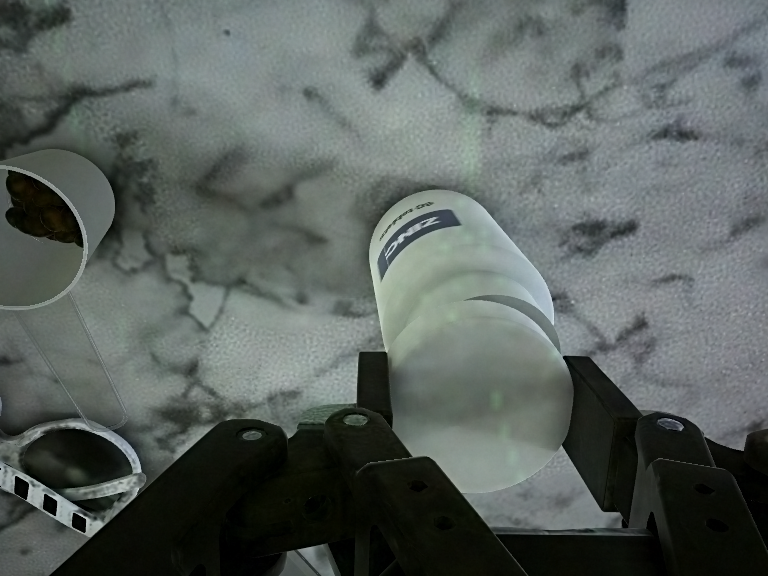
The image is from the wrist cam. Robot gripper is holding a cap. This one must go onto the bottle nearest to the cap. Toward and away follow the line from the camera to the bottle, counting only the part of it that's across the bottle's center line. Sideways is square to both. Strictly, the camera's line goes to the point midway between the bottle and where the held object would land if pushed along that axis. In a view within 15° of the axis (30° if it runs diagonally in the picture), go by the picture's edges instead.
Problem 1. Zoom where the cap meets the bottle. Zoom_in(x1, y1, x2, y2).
zoom_in(280, 220, 630, 570)
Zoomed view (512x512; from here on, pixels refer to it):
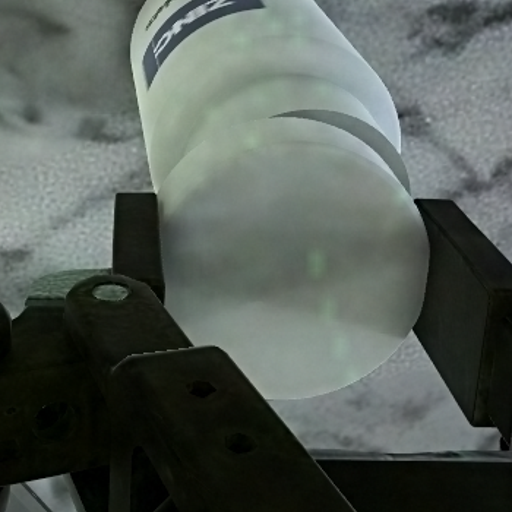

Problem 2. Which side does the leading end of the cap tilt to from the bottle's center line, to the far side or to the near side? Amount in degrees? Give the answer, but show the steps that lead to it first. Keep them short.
If it were straight, the cap would be seen about 33° from end-on
It's seen about 26° from end-on
Its rear end leans 33 - 26 = 7° to the near side, so its leading end points to the far side
Final answer: far side, 7°
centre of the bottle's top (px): (302, 211)
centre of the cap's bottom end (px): (277, 243)
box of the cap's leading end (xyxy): [144, 116, 409, 360]
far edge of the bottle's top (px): (338, 295)
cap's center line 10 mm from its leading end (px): (287, 268)
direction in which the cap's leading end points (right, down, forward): [-0.04, -0.28, 0.96]
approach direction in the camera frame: [-0.09, -0.37, 0.92]
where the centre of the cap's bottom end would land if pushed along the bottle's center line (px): (268, 220)
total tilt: 6°
